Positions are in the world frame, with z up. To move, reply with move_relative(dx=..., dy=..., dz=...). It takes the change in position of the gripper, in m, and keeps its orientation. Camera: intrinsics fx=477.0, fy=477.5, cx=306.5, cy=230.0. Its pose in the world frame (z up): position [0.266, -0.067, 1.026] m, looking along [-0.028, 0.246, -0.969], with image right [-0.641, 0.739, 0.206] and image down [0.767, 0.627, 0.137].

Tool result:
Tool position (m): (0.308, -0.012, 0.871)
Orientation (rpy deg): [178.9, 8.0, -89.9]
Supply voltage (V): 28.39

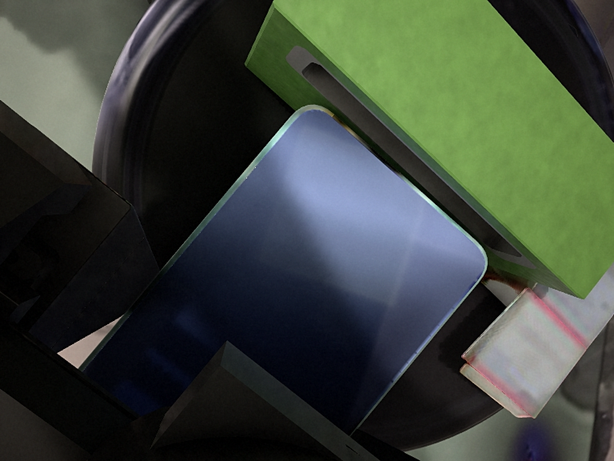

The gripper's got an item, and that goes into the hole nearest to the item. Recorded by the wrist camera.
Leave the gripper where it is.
move_relative(dx=0.000, dy=0.000, dz=0.000)
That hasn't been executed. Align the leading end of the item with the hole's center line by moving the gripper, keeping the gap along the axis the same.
move_relative(dx=0.000, dy=-0.004, dz=0.013)
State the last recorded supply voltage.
28.39 V
